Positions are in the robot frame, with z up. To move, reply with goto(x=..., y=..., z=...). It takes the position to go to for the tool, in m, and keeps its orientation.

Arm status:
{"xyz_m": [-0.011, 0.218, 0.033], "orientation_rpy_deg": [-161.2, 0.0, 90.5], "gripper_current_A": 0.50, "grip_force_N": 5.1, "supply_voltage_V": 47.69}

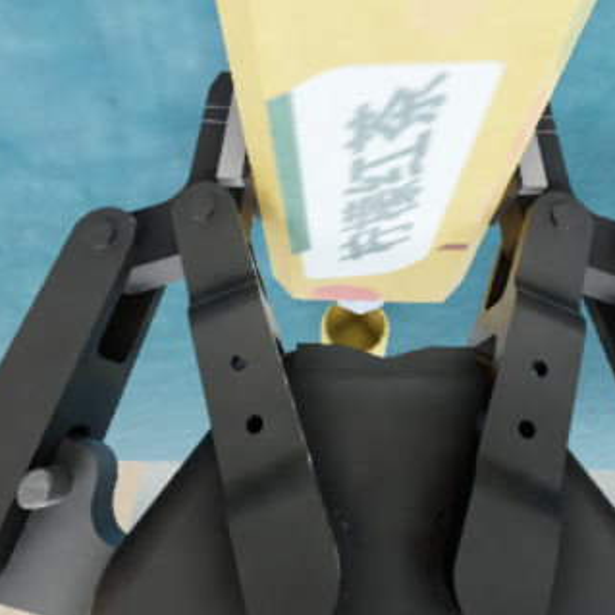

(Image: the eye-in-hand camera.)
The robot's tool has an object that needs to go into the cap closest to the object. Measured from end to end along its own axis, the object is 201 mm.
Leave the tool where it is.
goto(x=-0.011, y=0.218, z=0.033)
